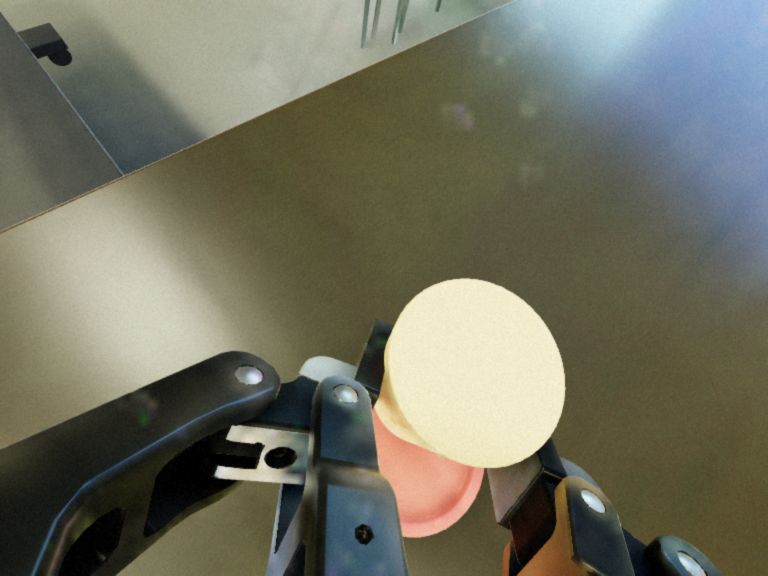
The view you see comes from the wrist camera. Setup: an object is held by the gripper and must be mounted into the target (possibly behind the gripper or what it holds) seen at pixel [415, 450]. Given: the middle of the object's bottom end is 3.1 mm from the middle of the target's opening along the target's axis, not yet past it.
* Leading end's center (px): (420,389)
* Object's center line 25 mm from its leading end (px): (442,380)
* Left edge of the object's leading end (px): (370,388)
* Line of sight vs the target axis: 15 degrees
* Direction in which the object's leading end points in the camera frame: [-0.19, 0.38, 0.91]
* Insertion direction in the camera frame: [-0.16, 0.34, 0.93]
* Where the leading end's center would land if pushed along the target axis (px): (418,390)
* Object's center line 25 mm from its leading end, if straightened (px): (440,383)
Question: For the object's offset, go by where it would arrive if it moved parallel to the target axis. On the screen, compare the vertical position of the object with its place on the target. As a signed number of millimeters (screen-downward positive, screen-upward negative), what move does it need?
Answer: +21.2 mm
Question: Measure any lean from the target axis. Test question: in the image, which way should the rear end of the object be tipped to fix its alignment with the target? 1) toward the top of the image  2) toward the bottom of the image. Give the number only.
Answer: 2
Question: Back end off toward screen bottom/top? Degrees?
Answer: Toward screen top, 3°
